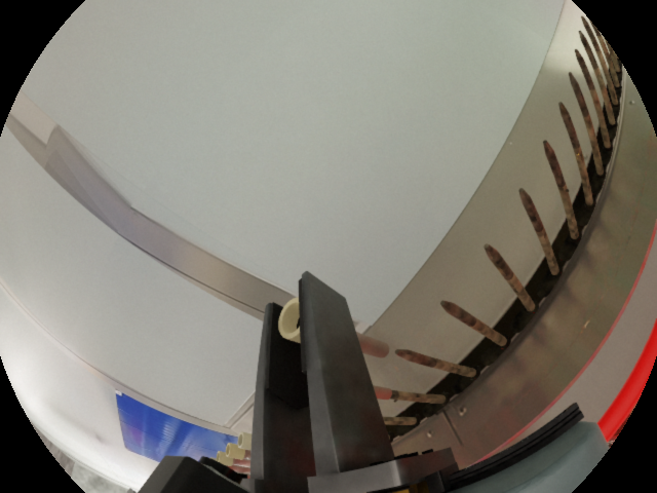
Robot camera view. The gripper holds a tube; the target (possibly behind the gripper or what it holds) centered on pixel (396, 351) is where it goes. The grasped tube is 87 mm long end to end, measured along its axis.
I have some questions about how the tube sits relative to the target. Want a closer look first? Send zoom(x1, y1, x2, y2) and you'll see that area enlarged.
zoom(330, 300, 440, 410)
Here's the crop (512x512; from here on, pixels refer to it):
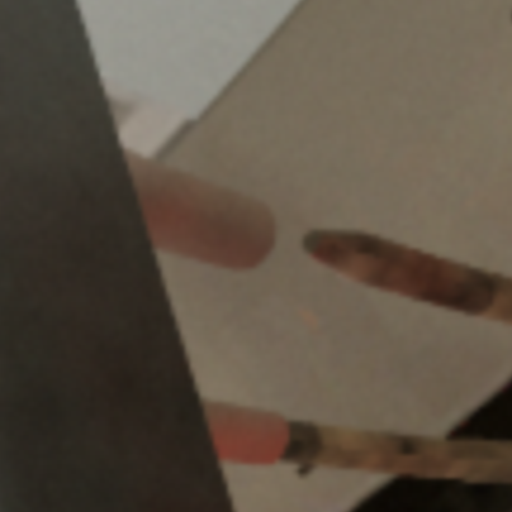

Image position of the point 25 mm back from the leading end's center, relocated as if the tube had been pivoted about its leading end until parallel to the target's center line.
(126, 193)

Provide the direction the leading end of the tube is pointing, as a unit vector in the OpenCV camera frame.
[0.66, 0.48, 0.58]

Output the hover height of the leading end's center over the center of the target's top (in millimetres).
15.0 mm

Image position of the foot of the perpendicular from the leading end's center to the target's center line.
(250, 221)

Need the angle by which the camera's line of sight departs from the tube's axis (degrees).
31 degrees

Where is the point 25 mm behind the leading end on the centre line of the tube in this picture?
(157, 205)

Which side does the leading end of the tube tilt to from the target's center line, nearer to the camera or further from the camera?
Further

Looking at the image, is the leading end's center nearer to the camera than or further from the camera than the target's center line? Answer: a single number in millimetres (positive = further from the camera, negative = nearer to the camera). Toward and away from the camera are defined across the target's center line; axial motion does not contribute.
+0.6

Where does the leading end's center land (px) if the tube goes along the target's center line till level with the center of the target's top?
(304, 252)

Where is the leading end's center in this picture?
(243, 233)
